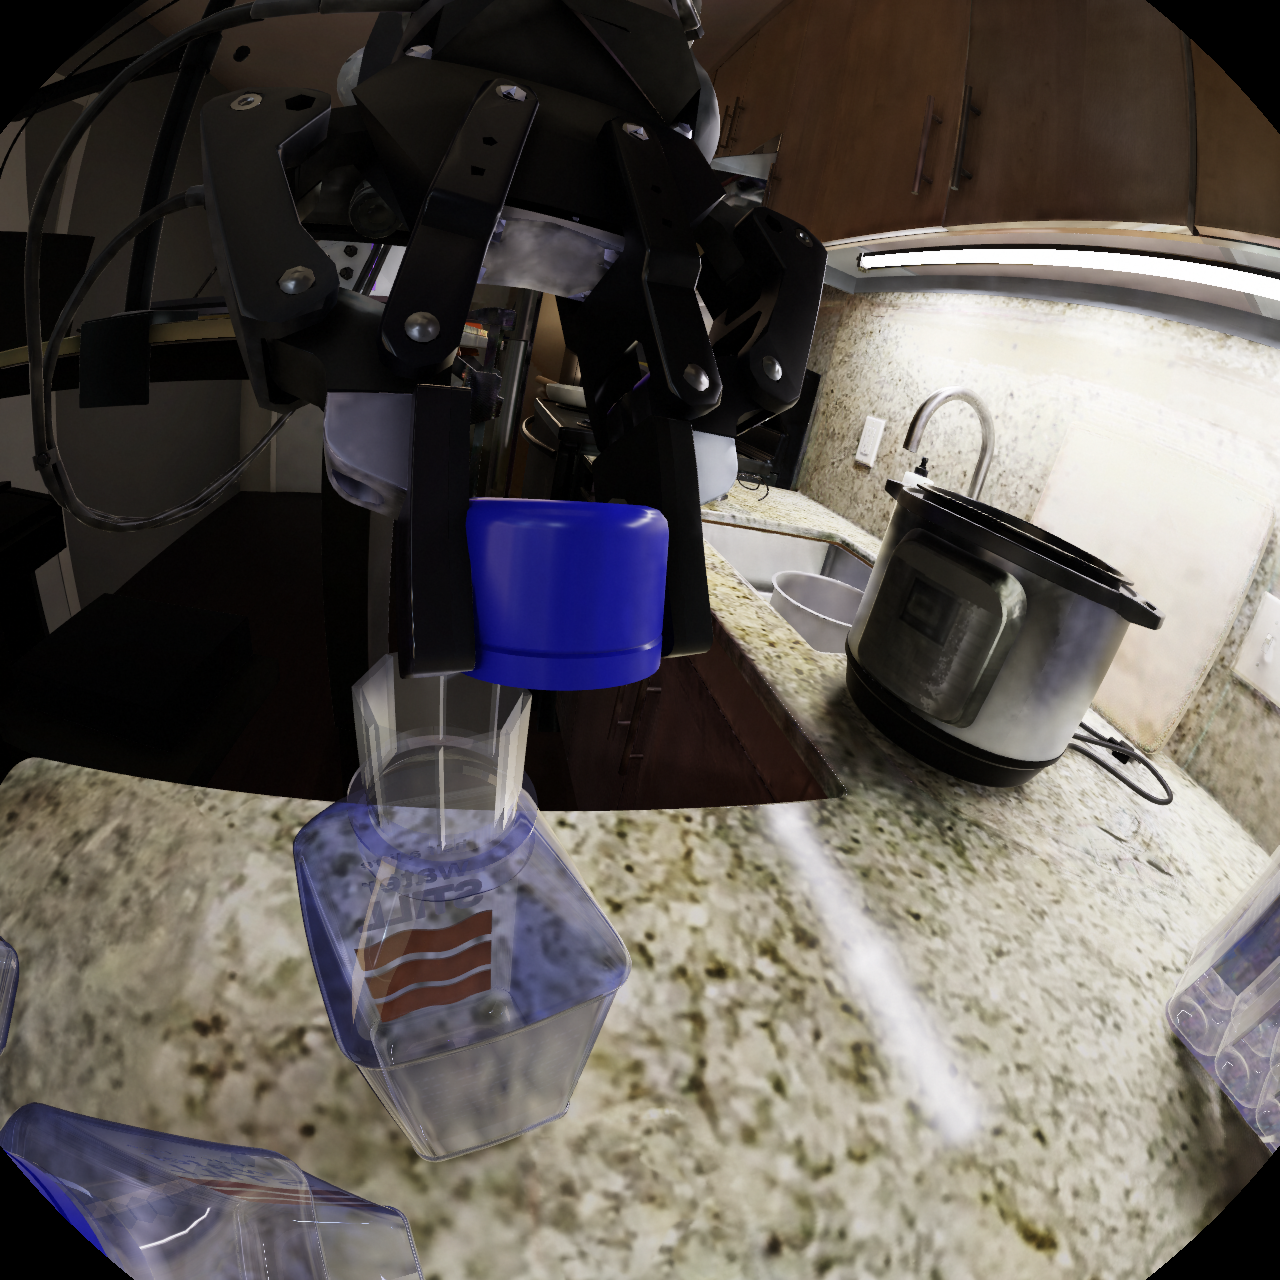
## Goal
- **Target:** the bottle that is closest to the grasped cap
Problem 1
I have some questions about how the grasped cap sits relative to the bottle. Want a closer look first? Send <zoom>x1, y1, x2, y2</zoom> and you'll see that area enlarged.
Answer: <zoom>310, 360, 870, 920</zoom>
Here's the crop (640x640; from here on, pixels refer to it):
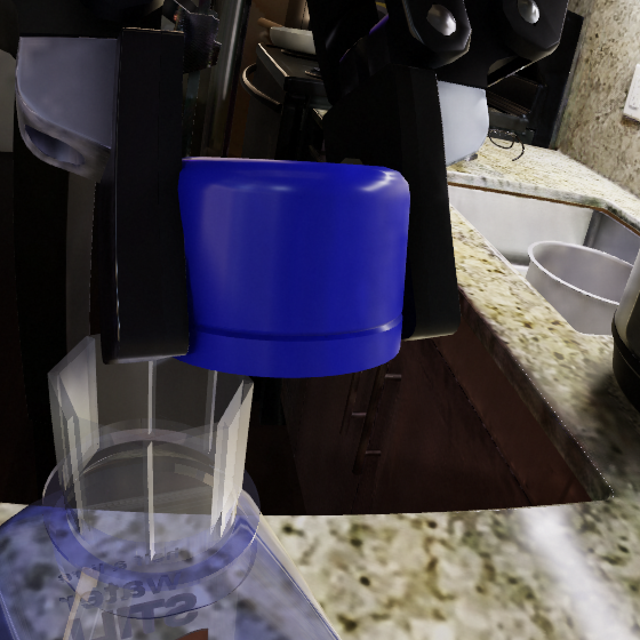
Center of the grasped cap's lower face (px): (277, 337)
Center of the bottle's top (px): (150, 378)
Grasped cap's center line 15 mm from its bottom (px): (282, 220)
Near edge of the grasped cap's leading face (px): (284, 377)
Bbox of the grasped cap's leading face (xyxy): [155, 308, 400, 377]
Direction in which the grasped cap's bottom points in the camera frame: [-0.07, 0.97, 0.24]
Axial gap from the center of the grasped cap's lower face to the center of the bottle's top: 4.8 mm
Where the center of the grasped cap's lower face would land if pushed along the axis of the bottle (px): (273, 367)
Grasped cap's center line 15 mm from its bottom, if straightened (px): (294, 228)
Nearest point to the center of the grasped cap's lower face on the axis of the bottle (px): (151, 345)
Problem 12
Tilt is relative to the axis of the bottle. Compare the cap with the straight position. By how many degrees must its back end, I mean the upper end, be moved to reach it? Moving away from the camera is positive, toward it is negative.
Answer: -15°
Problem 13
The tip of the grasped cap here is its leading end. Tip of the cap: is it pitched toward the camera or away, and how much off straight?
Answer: Toward, 15°
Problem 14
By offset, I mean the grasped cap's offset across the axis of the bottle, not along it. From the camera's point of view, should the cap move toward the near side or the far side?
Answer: Toward the near side.
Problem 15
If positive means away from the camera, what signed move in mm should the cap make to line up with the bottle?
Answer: -4.9 mm
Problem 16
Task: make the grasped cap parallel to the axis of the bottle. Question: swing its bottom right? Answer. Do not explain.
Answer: No
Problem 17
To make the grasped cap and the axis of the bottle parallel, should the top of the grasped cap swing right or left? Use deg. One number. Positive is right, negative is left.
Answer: +5
